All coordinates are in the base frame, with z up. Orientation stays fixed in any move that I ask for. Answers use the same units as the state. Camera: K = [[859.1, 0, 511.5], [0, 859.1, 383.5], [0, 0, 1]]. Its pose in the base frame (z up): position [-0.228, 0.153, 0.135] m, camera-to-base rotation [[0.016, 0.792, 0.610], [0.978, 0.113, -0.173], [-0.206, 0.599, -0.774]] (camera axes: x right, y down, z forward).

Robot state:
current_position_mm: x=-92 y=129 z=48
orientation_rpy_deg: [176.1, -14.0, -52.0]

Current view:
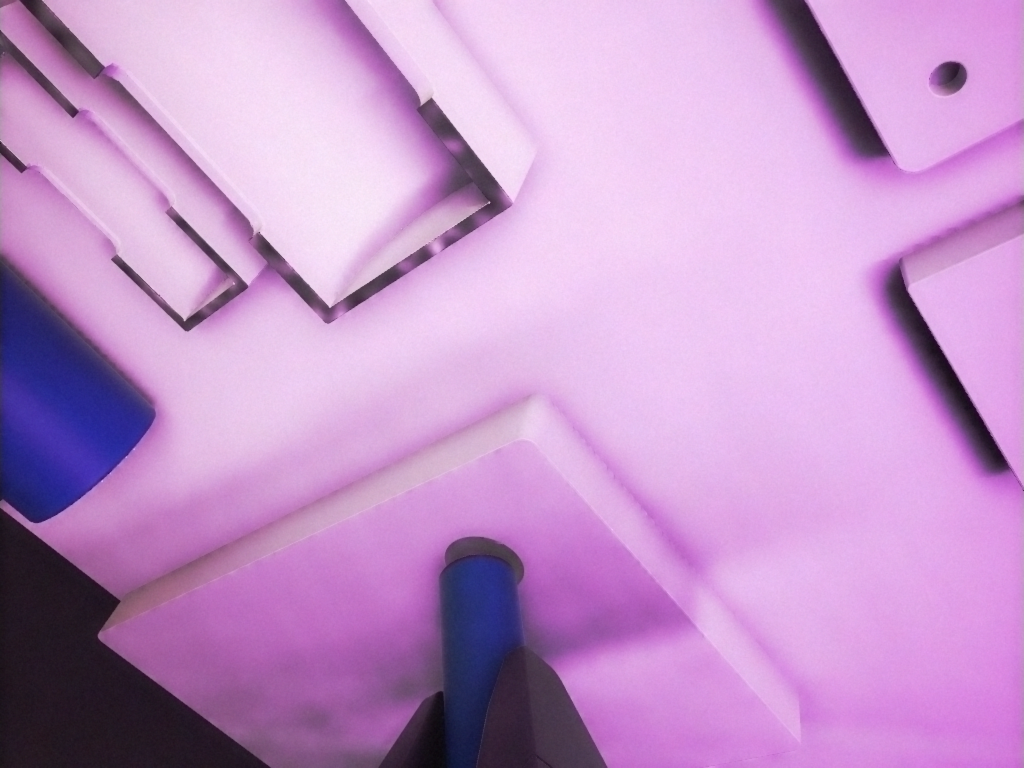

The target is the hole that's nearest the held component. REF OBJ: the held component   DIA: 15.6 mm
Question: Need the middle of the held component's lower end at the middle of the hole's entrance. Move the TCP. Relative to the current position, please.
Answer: x=3 y=0 z=-6
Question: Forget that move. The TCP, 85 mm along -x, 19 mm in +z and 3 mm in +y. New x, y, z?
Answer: x=-177 y=132 z=67
